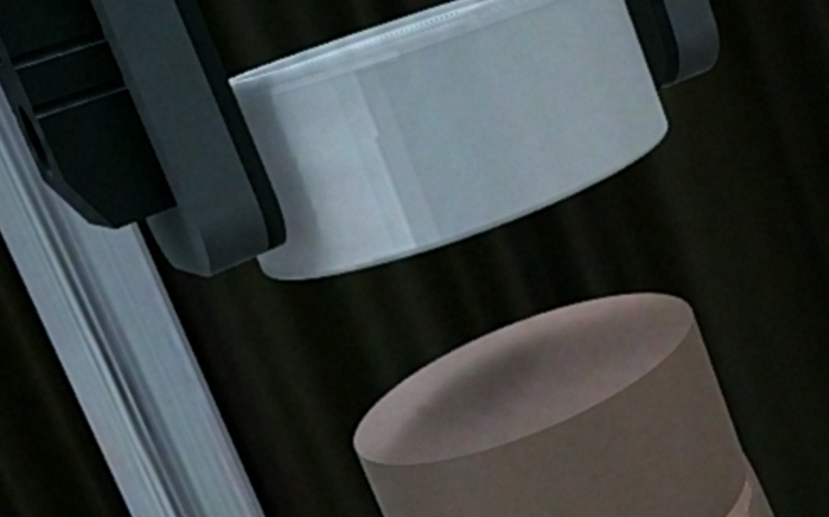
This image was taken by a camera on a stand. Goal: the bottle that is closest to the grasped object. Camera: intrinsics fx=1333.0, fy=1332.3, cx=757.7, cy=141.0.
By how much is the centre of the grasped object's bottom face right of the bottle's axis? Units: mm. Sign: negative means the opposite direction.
1.2

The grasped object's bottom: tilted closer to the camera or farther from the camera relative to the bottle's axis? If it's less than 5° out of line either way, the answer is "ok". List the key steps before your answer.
If it were straight, the grasped object would be seen about 80° from end-on
It's seen about 81° from end-on
Its back end leans 81 - 80 = 1° farther from the camera, so its bottom points closer to the camera
Answer: ok

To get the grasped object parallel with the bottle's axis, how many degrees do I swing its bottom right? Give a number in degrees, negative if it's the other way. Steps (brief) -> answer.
Bottom at [471, 194]
10 mm back along its center line: [436, 99]
If it were straight, that would be at [435, 100]
The difference has a component of 1.1 px right
At about 10.44 px/mm, that's 1.1 / 10.44 = 0.1 mm
Its back end leans asin(0.1 / 10) = 1° that way, so its bottom points left
Answer: 1

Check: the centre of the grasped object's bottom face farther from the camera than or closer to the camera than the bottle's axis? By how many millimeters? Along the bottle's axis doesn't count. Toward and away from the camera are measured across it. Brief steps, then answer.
Bottom at [471, 194], bottle at [525, 369]
Gap along the axis ≈ 20.0 mm
Pushed straight on, it lands at [540, 373]
Its miss has a component of 8.6 px closer to the camera
Scale that way ≈ 2.96 px/mm
Offset = 8.6 / 2.96 = 2.9 mm
Answer: closer, 2.9 mm

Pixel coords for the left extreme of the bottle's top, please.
[351, 440]

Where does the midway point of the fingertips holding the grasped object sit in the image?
[437, 106]

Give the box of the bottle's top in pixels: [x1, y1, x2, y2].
[353, 293, 692, 463]

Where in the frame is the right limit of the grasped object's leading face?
[664, 123]

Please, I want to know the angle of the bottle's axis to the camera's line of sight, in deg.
72°

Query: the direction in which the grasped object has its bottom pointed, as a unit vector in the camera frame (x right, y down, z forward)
[0.30, 0.93, 0.20]

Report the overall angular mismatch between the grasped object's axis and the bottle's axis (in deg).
1°
